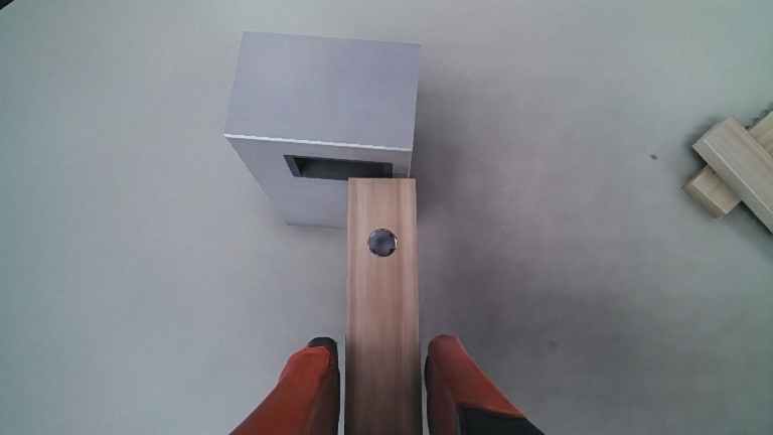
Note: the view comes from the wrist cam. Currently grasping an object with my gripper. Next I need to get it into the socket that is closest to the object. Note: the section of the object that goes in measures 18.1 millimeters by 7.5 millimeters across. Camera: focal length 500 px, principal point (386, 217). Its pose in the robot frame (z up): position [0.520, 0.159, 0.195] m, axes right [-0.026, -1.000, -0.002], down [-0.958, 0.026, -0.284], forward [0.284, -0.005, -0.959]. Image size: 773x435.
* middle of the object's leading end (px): (381, 182)
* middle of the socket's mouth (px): (340, 170)
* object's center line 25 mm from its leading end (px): (382, 272)
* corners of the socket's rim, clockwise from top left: (293, 157), (383, 164), (383, 182), (301, 175)
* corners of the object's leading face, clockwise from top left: (348, 177), (415, 177), (412, 187), (348, 187)
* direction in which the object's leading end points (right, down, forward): [-0.01, -0.95, 0.30]
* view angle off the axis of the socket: 68.7°
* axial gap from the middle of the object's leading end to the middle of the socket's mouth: 3 mm
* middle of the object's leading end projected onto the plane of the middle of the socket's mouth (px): (382, 172)
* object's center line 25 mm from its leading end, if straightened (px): (373, 272)
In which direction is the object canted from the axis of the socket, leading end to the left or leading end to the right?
left
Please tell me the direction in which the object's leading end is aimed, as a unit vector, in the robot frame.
[1.00, -0.02, -0.02]
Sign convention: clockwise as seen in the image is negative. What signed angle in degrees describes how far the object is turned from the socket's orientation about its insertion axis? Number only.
-2.9
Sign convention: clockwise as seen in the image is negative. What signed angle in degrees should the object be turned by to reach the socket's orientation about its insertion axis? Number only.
2.9
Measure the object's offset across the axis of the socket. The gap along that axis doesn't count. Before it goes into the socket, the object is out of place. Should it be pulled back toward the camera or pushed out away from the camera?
Pushed out
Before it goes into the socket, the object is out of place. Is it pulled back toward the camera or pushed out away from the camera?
Pulled back
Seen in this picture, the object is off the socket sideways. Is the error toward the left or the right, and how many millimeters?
Toward the right, 12 mm
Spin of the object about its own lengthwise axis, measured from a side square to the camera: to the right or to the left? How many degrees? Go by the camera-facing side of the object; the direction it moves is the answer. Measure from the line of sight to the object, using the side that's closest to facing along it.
2.8° right
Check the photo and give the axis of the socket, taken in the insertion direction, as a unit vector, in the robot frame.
[0.99, -0.11, 0.00]
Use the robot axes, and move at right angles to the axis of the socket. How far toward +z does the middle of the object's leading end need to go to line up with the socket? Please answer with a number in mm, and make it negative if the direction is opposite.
0
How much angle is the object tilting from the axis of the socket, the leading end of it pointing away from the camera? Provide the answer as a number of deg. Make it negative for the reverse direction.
1.5
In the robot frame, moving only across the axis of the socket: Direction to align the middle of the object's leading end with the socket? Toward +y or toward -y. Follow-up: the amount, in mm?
12 mm +y
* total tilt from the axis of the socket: 5.4°
